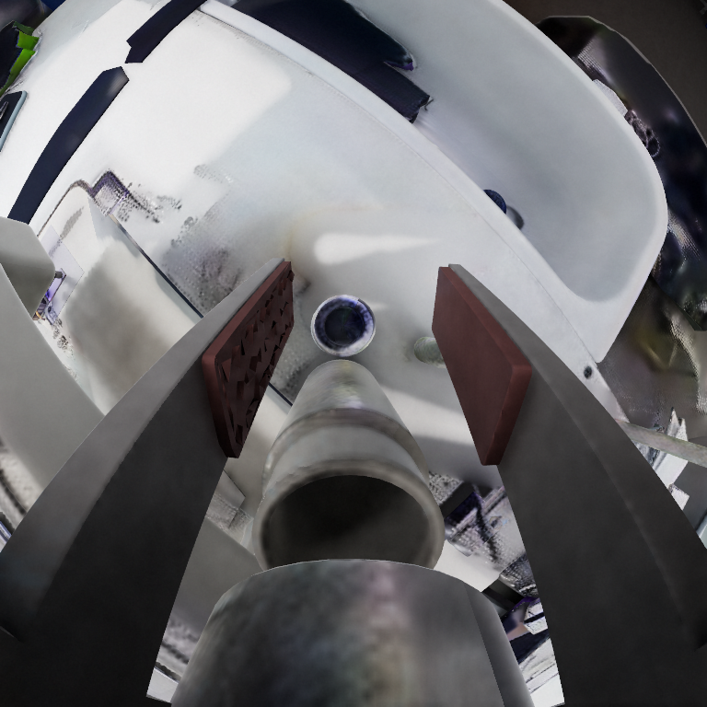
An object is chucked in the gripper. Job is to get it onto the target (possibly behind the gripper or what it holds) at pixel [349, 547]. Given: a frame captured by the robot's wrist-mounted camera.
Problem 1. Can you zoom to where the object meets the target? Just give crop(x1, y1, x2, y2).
crop(170, 317, 560, 707)
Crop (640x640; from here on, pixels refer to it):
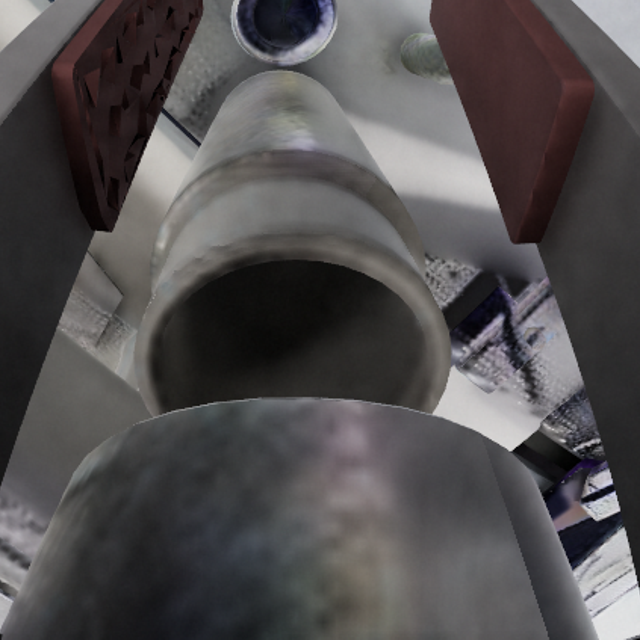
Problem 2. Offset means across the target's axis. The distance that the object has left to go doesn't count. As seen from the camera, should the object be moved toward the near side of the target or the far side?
near
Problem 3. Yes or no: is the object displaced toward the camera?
No
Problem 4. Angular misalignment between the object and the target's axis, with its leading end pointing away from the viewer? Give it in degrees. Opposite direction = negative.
-2
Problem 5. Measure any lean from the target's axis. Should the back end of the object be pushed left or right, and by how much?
Right, 4°
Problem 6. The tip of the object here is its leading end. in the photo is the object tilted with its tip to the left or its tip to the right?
right
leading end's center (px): [303, 555]
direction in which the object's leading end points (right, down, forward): [0.02, -0.13, 0.99]
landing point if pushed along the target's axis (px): [294, 421]
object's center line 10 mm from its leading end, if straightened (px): [307, 613]
